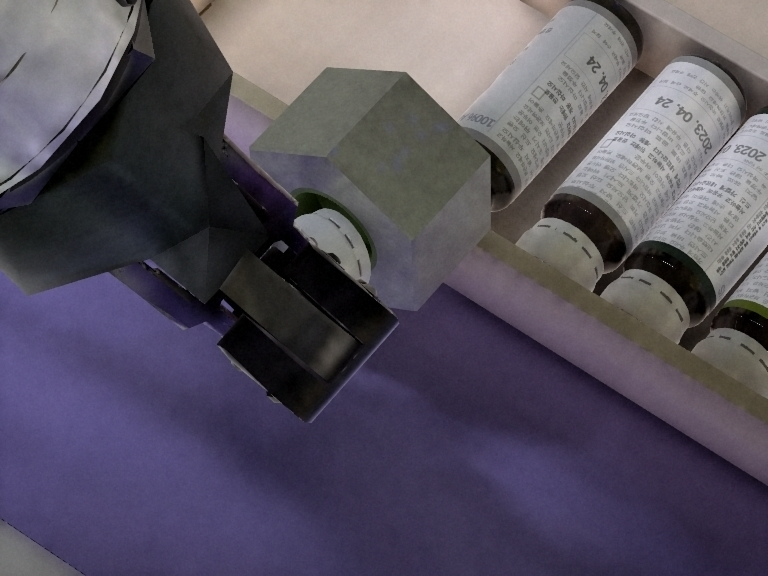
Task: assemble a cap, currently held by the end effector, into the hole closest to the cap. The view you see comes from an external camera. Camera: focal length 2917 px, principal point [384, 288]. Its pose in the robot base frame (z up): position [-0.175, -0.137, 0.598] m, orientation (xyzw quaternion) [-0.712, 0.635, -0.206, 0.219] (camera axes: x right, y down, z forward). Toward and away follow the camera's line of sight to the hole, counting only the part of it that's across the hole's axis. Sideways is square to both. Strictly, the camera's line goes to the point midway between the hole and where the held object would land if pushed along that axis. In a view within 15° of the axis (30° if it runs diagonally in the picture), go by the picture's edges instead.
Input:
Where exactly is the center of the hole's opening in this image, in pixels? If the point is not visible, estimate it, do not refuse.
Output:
[331, 230]

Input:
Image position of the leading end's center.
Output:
[340, 249]

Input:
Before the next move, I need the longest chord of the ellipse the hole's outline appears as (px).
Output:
100 px

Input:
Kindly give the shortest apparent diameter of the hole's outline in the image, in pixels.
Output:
47 px

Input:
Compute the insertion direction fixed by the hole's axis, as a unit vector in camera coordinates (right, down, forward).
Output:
[0.59, -0.65, 0.47]

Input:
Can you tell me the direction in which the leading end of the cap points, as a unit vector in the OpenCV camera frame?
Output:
[0.73, -0.41, 0.54]

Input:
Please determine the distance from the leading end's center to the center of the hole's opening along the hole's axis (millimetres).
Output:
4 mm

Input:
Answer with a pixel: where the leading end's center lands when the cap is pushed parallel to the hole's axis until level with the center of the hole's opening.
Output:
[350, 238]

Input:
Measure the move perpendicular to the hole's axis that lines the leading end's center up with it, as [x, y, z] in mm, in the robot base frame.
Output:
[2.7, 4.6, -1.4]

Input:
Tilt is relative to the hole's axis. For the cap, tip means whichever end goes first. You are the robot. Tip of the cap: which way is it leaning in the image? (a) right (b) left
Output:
a

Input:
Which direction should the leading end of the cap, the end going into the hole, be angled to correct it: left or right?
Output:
left

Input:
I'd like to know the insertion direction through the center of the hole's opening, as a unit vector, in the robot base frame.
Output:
[0.86, -0.50, 0.00]

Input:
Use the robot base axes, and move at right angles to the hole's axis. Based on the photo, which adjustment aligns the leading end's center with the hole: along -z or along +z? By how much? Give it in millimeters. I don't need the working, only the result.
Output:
-z, 1 mm

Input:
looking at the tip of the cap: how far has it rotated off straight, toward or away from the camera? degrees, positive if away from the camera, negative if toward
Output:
+5°

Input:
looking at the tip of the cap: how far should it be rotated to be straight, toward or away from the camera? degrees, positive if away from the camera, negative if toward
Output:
-5°

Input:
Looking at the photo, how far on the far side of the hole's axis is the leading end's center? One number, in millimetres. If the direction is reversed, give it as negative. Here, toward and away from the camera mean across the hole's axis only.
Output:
-3

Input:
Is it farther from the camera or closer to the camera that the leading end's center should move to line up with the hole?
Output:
Farther

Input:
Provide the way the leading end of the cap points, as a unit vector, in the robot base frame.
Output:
[0.72, -0.66, -0.19]

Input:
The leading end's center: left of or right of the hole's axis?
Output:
Right

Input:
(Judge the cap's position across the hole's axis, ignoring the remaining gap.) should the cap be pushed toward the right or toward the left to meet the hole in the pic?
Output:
toward the left
